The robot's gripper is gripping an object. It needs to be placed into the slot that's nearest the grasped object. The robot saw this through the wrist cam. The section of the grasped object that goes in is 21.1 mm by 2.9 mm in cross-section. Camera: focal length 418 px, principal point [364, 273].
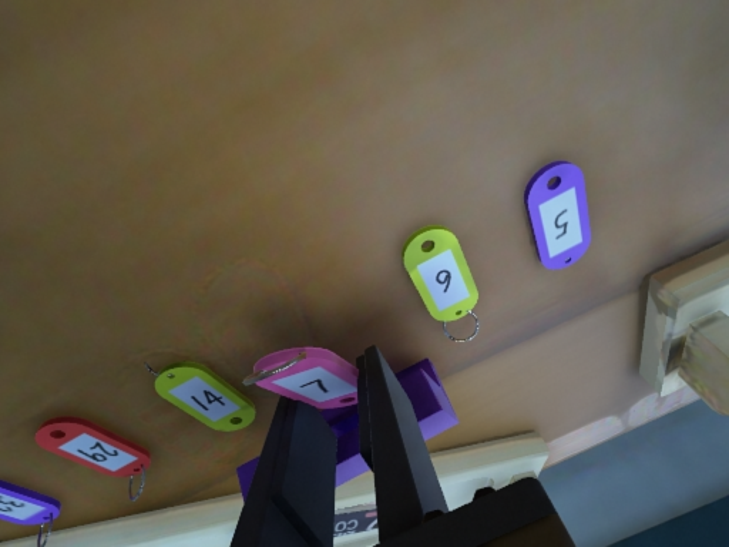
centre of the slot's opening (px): [359, 418]
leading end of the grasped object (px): [354, 399]
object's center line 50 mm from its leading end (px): [273, 357]
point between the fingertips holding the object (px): [346, 398]
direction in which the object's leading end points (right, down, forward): [0.36, 0.44, 0.82]
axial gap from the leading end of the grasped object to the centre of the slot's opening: 6.5 mm
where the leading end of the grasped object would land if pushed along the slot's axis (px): [360, 402]
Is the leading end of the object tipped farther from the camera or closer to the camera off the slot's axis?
closer
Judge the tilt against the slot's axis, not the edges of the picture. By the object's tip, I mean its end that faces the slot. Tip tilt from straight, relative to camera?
3° toward the camera.
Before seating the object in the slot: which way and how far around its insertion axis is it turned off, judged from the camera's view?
clockwise 12°
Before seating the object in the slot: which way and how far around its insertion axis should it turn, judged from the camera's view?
counterclockwise 12°
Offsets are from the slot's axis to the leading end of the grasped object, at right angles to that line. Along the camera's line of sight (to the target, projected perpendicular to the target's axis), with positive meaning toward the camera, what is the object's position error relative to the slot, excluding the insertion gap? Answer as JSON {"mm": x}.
{"mm": -1.5}
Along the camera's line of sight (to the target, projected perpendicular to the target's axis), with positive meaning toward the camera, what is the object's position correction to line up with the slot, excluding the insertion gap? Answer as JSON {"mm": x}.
{"mm": 1.5}
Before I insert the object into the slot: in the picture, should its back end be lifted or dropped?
Dropped
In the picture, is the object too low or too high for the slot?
It's too high in the picture.
